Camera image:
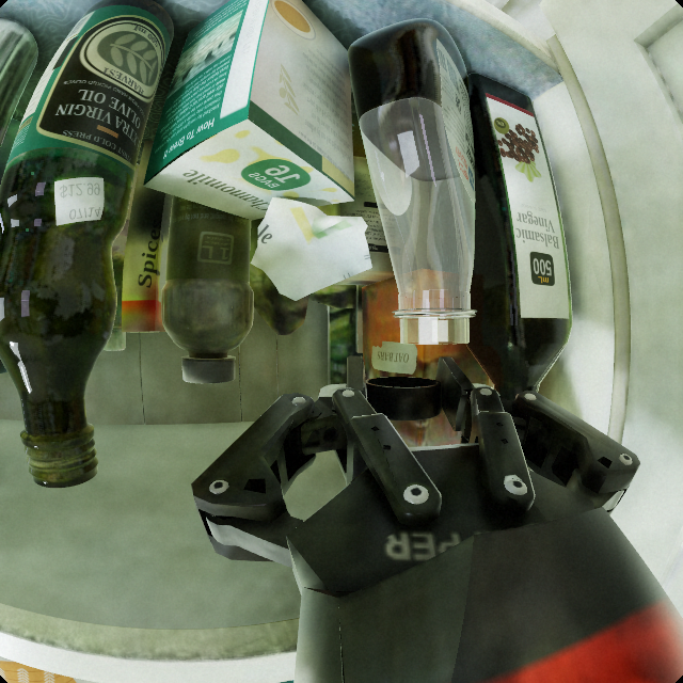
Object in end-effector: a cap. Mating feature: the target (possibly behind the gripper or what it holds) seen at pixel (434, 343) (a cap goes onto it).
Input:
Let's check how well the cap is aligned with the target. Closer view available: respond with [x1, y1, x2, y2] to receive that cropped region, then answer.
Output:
[260, 250, 510, 500]
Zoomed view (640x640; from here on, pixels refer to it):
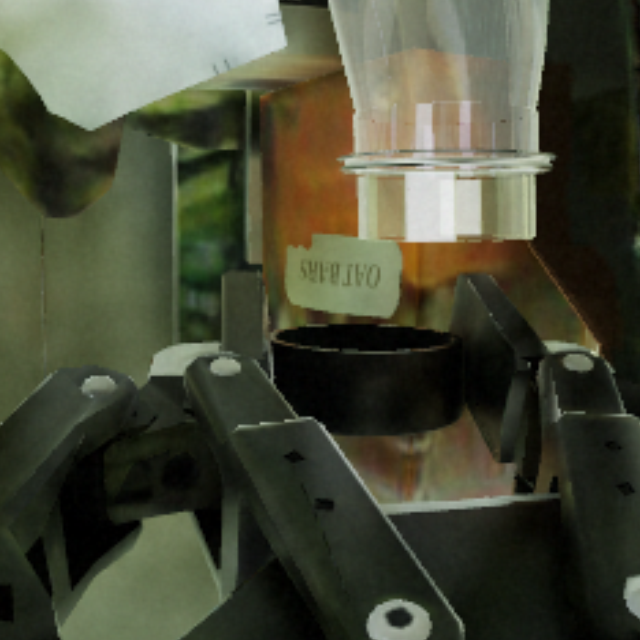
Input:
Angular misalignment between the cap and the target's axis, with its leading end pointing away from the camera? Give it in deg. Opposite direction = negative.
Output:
-1
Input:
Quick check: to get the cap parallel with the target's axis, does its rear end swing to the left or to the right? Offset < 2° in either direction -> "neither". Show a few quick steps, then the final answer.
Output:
Leading end at [364, 335]
10 mm back along its center line: [363, 385]
If it were straight, that would be at [363, 385]
The difference has a component of 0.2 px to the left
At about 5.13 px/mm, that's 0.2 / 5.13 = 0.0 mm
Its rear end leans asin(0.0 / 10) = 0° that way
Answer: neither
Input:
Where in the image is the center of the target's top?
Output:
[447, 238]
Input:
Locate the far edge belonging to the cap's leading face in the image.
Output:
[369, 321]
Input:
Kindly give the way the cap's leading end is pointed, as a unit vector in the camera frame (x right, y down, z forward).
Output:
[-0.01, -1.00, -0.03]
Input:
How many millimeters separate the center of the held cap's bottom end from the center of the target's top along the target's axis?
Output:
18.7 mm
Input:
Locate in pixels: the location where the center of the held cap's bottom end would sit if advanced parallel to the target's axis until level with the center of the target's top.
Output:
[365, 238]
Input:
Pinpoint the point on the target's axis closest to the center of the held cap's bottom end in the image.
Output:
[446, 338]
